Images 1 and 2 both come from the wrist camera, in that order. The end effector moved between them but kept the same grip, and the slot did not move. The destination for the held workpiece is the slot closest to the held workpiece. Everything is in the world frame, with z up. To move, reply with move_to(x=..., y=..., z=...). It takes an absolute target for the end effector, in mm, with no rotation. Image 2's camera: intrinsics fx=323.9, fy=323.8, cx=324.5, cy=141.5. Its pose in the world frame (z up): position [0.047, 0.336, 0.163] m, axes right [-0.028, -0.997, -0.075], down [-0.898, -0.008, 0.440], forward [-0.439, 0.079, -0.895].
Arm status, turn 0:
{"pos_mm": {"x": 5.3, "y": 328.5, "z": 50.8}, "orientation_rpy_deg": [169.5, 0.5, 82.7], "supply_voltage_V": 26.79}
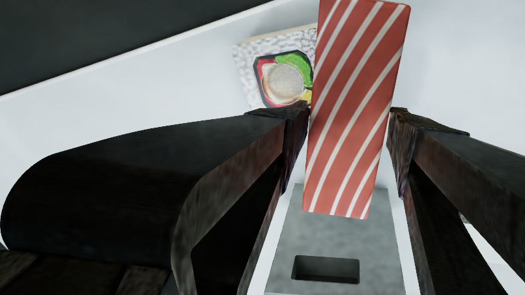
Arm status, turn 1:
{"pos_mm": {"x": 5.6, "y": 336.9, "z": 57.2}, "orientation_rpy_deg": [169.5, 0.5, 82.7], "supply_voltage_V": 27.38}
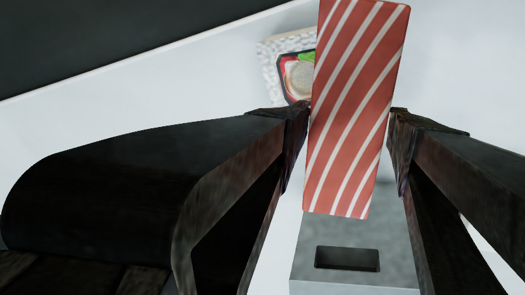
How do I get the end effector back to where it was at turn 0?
move_to(x=5.3, y=328.5, z=50.8)
